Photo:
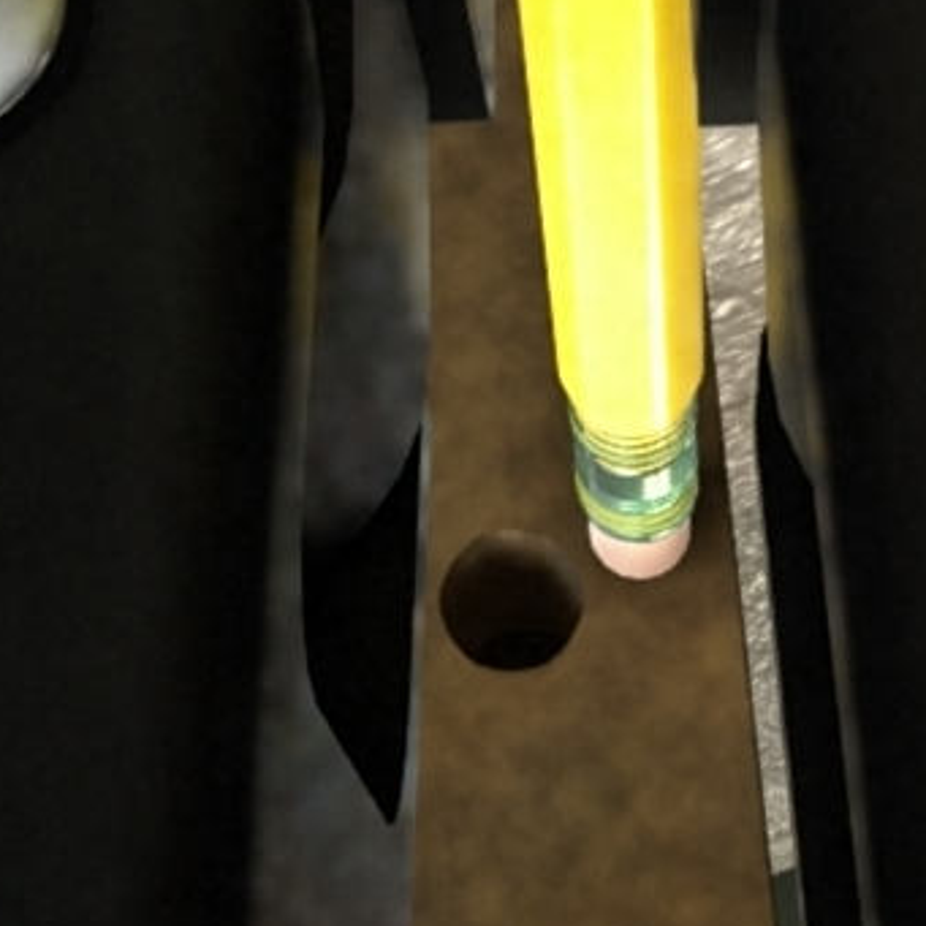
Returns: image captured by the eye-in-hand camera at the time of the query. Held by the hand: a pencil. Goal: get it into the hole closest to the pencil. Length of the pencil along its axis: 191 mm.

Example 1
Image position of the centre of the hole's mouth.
(511, 599)

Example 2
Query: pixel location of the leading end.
(640, 534)

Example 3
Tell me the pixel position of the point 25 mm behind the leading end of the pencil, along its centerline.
(630, 368)

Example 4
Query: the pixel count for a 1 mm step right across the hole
16.0

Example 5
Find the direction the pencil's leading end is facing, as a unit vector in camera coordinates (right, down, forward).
[0.03, 0.52, 0.85]

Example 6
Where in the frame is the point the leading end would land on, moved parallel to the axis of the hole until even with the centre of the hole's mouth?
(640, 541)

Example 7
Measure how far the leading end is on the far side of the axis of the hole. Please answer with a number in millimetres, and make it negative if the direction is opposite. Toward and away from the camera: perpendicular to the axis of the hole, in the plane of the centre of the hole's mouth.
3

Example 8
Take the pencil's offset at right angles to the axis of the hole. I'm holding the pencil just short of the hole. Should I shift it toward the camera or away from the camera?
I should shift it toward the camera.

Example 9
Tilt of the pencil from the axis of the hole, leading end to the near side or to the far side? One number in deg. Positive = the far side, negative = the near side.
-5

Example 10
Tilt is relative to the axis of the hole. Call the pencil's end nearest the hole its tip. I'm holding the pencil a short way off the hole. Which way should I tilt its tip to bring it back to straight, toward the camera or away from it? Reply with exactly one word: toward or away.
away
